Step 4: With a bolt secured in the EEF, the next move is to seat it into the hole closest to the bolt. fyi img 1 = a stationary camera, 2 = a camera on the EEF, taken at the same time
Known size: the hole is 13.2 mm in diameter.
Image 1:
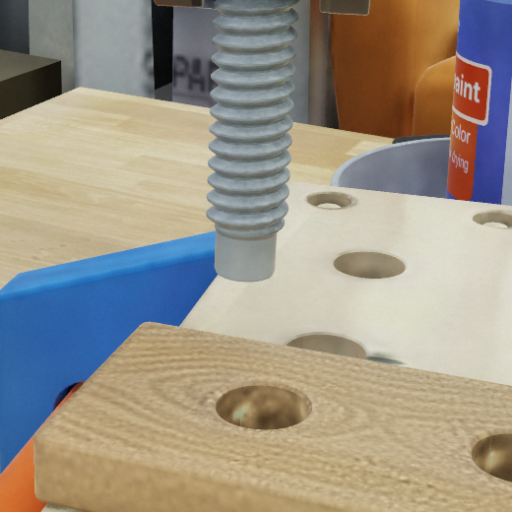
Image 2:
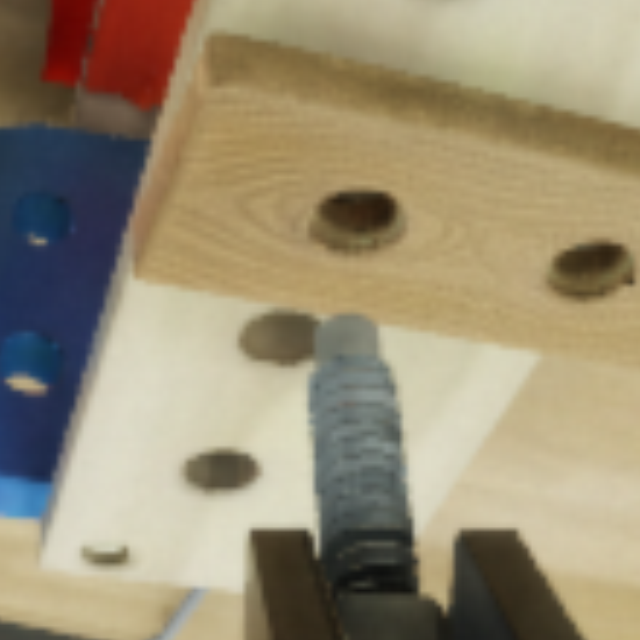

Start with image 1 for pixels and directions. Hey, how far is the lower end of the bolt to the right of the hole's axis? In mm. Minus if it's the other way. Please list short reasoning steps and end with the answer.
Leading end at [244, 272], hole at [262, 404]
Gap along the axis ≈ 19.5 mm
Pushed straight in, it lands at [241, 397]
Its miss has a component of 20.6 px to the left
Scale that way ≈ 7.04 px/mm
Offset = 20.6 / 7.04 = 2.9 mm
Answer: -2.9
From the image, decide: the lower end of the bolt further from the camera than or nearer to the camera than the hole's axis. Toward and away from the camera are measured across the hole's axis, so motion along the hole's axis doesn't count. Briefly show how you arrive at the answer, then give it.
Image 1: leading end at [244, 272], hole at [262, 404]
Image 2: leading end at [346, 332], hole at [357, 224]
Let g be the gap along the axis, d the offset away from image 1's camera, and s the offset to the right in image 1
s ≈ -2.9 mm
In image 1 it looks 17.9 mm out along the axis: 0.88 g + 0.48 d = 17.9
In image 2 it looks 13.3 mm out along the axis: 0.76 g - 0.65 d + 0.08 s = 13.3
Solving: g = 19.4 mm, d = 1.8 mm
Answer: further
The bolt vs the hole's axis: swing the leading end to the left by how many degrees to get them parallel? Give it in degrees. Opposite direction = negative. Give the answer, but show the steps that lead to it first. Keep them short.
Leading end at [244, 272]
30 mm back along its center line: [253, 61]
If it were straight, that would be at [249, 62]
The difference has a component of 4.3 px to the right
At about 7.58 px/mm, that's 4.3 / 7.58 = 0.6 mm
Its rear end leans asin(0.6 / 30) = 1° that way, so its leading end points to the left
Answer: -1
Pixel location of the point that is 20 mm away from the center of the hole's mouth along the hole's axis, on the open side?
[265, 274]
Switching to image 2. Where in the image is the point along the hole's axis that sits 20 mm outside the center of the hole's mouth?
[368, 343]
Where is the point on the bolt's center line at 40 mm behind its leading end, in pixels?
[373, 613]
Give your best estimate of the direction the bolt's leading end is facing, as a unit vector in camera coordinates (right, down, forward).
[0.01, -0.79, 0.61]
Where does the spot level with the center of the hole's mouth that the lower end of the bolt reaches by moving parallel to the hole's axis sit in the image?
[336, 216]
